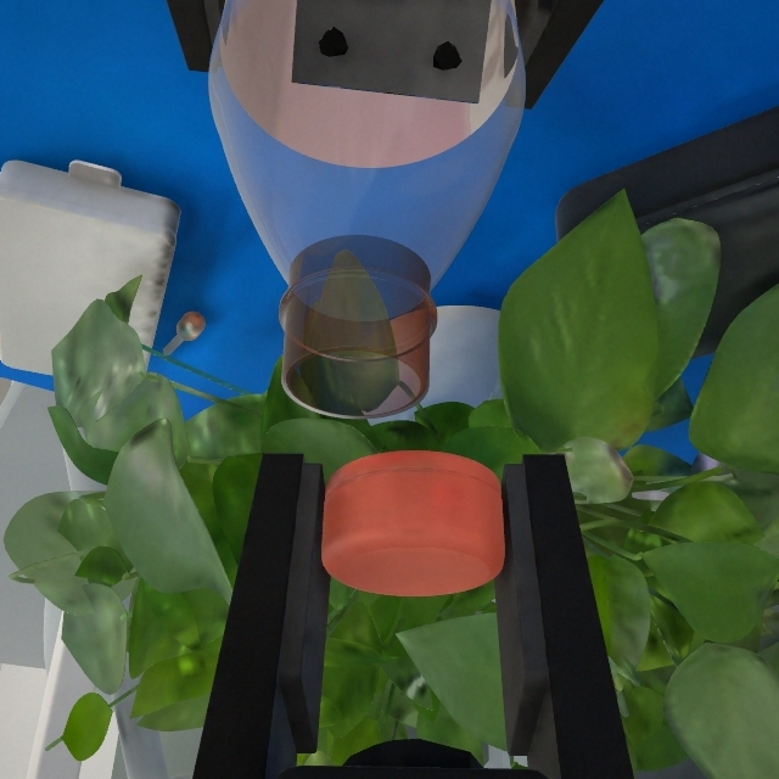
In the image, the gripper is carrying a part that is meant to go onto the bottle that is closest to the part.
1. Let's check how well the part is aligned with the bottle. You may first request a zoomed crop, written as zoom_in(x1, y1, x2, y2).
zoom_in(170, 240, 590, 660)
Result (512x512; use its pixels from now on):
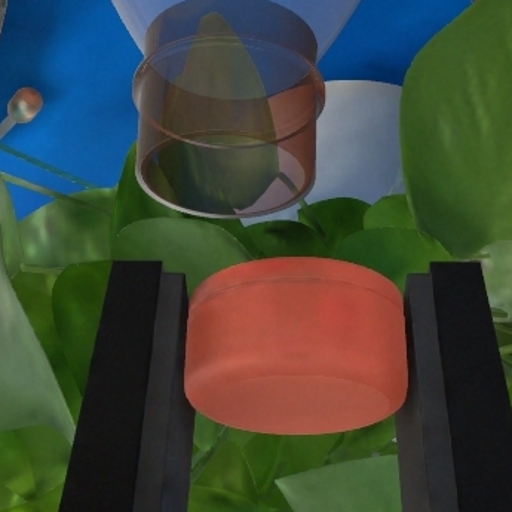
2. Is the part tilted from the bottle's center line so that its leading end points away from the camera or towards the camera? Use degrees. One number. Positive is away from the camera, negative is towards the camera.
1
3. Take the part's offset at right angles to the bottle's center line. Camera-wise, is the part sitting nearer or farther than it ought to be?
farther
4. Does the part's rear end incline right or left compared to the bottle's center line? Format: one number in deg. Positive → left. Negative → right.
-1
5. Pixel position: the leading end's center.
(296, 302)
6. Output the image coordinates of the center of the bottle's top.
(225, 177)
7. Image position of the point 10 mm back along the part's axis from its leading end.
(296, 370)
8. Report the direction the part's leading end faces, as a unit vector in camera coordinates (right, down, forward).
[0.01, -0.86, 0.51]
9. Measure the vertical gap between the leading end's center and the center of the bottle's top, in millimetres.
15.5 mm
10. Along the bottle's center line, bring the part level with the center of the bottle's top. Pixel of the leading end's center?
(296, 204)
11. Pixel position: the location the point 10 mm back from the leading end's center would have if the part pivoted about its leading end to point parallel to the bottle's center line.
(295, 371)
